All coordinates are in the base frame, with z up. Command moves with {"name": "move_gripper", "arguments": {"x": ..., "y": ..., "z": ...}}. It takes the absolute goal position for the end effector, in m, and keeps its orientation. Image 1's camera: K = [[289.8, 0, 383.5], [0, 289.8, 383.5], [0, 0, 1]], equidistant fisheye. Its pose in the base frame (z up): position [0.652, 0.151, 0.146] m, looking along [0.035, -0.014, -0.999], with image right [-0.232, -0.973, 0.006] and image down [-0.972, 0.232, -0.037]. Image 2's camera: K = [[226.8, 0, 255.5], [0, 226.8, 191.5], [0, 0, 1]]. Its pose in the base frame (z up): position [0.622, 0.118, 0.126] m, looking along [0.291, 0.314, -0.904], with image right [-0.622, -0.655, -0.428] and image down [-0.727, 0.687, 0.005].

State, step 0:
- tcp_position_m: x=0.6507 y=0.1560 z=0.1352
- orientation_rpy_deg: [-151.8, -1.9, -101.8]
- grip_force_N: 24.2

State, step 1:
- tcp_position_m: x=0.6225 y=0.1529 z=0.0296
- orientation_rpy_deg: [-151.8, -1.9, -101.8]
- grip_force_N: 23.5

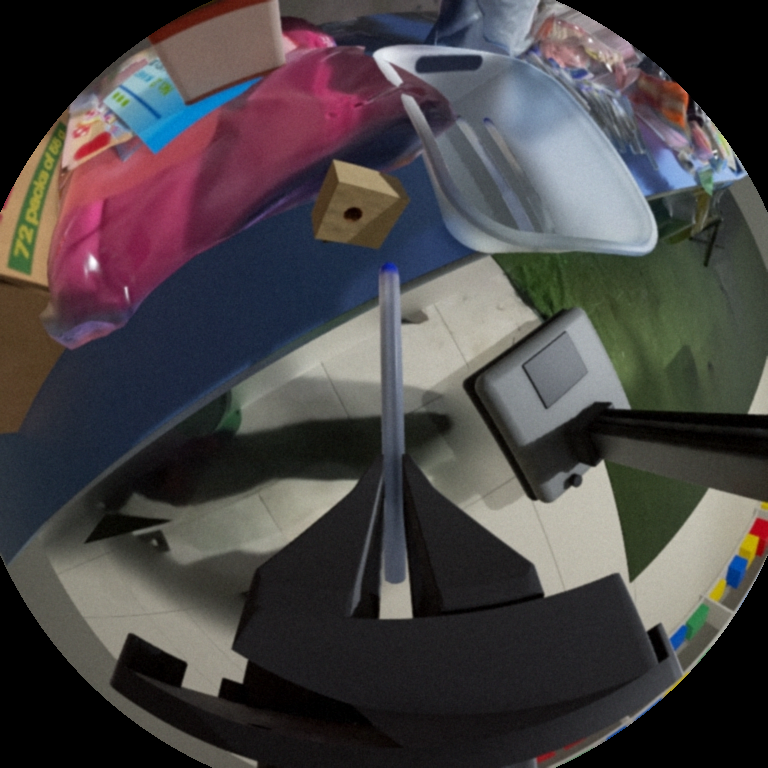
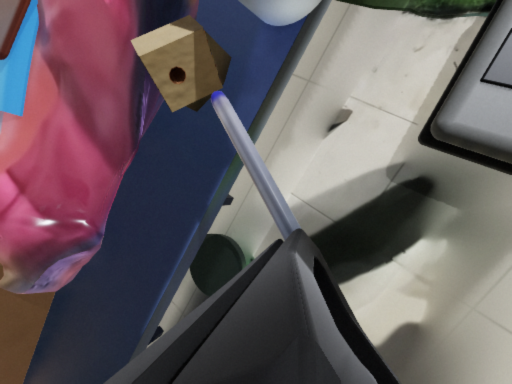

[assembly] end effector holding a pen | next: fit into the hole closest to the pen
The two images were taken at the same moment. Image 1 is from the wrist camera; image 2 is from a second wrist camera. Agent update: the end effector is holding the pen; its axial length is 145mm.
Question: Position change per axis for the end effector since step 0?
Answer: x=-0.0282 y=-0.0031 z=-0.1056
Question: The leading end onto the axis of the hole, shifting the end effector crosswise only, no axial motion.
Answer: {"name": "move_gripper", "arguments": {"x": 0.6242, "y": 0.1626, "z": 0.0354}}
